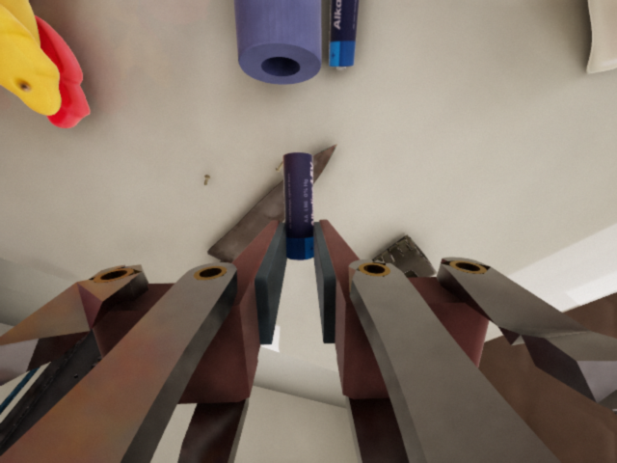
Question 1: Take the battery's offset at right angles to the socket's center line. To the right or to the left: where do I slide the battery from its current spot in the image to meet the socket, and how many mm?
To the left, 6.3 mm
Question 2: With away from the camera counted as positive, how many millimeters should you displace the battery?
-1.4 mm
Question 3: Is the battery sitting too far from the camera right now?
Yes
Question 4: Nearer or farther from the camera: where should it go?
nearer
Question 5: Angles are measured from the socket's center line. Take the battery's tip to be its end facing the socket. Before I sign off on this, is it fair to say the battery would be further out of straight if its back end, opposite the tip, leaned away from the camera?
No
